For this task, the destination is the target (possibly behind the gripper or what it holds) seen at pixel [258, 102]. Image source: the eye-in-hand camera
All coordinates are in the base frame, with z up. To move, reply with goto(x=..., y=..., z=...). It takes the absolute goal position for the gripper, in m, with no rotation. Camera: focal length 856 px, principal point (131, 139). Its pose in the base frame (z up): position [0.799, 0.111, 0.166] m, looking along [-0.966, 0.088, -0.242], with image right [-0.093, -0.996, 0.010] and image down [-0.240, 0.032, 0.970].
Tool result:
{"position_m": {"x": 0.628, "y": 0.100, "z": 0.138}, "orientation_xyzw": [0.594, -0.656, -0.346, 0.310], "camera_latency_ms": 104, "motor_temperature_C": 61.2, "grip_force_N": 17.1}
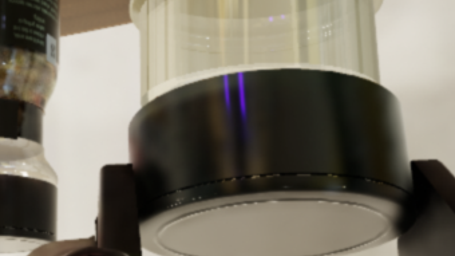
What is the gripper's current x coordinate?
0.628 m
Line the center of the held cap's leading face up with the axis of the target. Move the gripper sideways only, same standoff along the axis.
goto(x=0.618, y=0.100, z=0.138)
